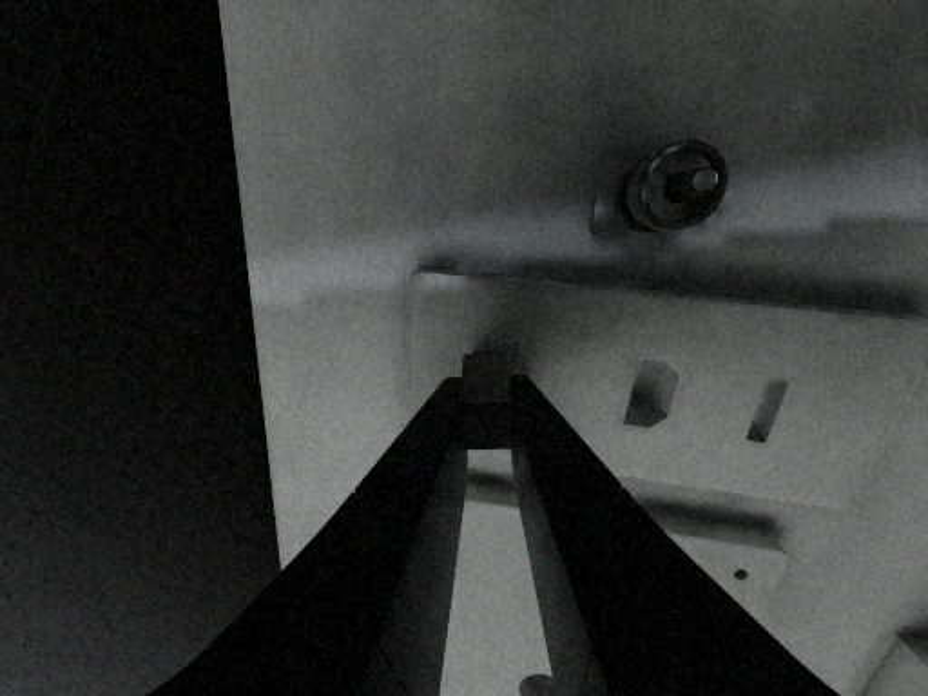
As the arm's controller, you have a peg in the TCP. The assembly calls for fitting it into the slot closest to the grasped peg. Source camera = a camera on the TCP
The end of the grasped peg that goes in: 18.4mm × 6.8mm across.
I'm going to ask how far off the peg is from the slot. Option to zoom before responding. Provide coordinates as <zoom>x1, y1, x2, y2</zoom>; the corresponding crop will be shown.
<zoom>390, 260, 590, 460</zoom>
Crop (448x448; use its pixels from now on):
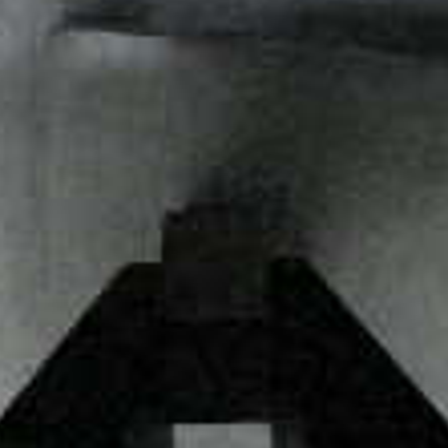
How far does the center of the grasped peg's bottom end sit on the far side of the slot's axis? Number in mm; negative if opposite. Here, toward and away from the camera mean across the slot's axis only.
2.6
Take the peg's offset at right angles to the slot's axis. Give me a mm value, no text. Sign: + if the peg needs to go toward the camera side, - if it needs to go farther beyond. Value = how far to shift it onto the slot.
2.6
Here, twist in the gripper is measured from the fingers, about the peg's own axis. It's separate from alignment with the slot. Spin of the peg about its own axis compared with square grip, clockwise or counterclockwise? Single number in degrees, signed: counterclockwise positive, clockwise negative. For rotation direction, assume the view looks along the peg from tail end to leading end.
-0.1
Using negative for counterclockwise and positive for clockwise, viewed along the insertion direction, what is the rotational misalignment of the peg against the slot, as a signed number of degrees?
-9.1°
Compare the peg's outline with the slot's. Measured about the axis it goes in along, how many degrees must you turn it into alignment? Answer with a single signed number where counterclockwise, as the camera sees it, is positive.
-9.1 degrees
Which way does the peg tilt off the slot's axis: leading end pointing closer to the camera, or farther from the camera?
Farther
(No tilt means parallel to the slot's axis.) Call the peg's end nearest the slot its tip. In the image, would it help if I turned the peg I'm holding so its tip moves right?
Yes
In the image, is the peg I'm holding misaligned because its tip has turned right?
No
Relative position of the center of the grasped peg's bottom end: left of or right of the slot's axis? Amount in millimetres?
Left, 3.3 mm
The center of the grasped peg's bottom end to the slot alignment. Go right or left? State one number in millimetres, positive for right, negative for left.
3.3
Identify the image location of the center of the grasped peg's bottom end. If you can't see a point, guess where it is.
(218, 278)
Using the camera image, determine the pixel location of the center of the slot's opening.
(250, 259)
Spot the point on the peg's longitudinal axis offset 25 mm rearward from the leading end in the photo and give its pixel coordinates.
(216, 369)
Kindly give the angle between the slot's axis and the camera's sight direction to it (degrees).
22.1°
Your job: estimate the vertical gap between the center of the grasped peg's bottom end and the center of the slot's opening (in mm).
1.2 mm
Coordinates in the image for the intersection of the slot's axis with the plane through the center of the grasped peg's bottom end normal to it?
(249, 262)
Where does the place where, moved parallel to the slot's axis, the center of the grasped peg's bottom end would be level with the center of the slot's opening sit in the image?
(219, 274)
